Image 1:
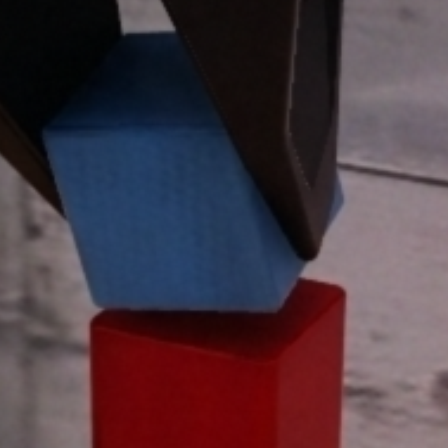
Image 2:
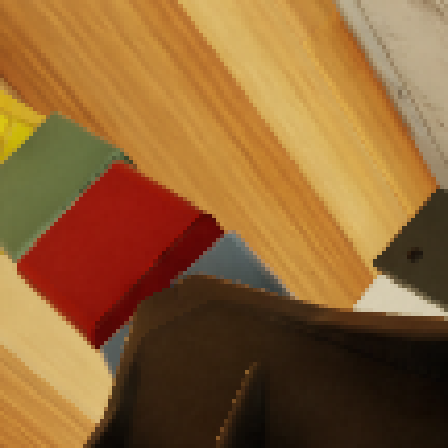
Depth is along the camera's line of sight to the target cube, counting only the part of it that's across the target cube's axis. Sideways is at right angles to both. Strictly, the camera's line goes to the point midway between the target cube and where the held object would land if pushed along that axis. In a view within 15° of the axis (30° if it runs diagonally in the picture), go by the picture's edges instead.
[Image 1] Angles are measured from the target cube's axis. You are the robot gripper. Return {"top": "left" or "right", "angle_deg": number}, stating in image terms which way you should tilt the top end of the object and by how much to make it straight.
{"top": "right", "angle_deg": 13}

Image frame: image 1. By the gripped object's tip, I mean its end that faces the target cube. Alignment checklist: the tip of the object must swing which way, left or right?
left

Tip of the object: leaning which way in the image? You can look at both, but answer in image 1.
Right

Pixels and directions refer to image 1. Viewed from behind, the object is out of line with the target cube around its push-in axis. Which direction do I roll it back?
Clockwise

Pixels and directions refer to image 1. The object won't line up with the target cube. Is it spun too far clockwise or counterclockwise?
It's spun 3° too far counterclockwise.

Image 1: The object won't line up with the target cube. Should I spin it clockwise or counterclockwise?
Spin it 3° clockwise.

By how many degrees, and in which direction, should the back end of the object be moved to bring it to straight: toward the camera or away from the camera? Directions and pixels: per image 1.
7°, away from the camera

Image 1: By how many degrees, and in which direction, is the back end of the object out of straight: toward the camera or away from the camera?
7°, toward the camera

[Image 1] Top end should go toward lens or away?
away
